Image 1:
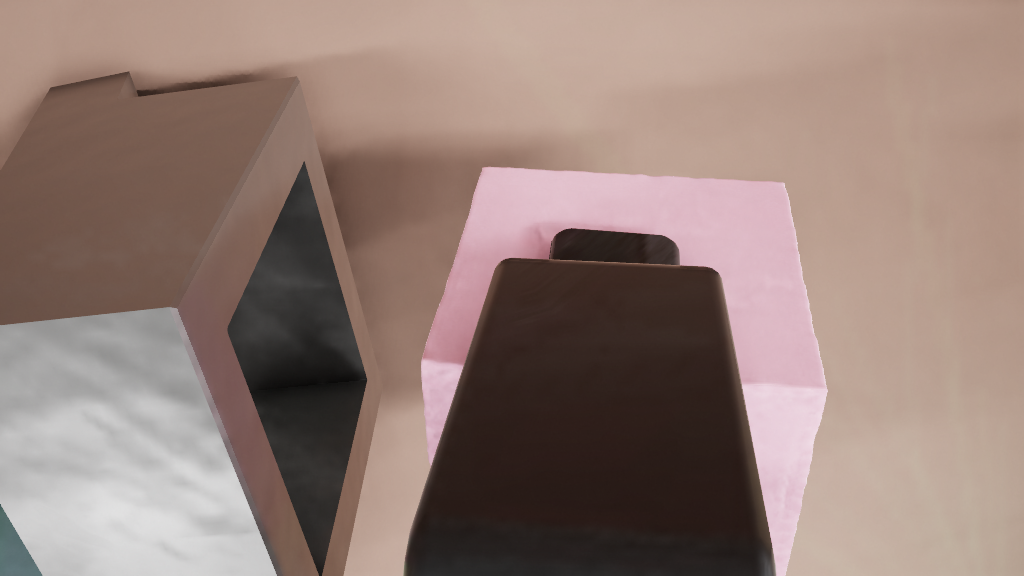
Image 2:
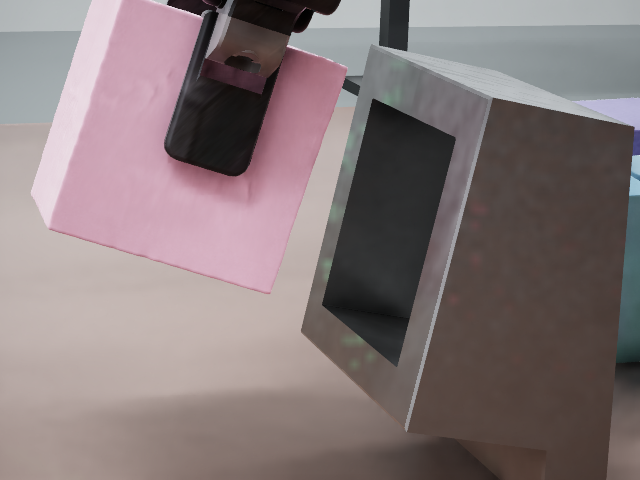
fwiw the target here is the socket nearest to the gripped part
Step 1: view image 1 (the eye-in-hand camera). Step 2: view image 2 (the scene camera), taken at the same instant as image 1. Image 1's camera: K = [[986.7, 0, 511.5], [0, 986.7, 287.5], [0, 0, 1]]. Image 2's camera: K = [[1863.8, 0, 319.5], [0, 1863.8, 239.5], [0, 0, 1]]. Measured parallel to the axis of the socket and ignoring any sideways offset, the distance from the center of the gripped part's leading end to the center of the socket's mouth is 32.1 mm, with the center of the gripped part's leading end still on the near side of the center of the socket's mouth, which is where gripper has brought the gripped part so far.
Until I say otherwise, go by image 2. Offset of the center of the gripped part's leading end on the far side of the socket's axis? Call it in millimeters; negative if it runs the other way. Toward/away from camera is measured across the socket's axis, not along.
-2.8
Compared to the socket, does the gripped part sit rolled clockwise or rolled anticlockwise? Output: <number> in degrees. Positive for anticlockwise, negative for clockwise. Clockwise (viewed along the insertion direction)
2.1
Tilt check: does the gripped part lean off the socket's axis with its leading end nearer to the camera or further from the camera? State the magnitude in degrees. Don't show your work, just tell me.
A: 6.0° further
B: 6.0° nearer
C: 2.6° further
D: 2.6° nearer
B
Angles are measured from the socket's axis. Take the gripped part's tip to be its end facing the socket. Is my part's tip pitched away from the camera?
No.
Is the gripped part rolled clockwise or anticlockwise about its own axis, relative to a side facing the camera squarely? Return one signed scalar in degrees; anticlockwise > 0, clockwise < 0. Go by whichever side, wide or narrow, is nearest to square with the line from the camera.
-4.7
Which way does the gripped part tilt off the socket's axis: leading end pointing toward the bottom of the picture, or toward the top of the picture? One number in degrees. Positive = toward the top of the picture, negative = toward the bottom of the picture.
-6.9
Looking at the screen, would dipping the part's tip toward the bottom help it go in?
No
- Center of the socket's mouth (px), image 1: (311, 360)
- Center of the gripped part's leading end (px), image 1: (459, 377)
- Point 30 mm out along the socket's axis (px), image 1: (454, 345)
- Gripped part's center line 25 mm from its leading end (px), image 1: (589, 385)
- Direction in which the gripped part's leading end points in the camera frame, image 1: [-0.99, -0.05, 0.11]
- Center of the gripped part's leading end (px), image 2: (288, 166)
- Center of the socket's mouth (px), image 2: (384, 226)
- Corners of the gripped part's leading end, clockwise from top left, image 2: (301, 47), (352, 68), (274, 299), (232, 253)
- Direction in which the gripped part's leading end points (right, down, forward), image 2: [0.92, 0.28, 0.27]
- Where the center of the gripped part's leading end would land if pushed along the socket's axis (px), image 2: (396, 186)
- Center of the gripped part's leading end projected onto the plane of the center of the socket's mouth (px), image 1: (299, 393)
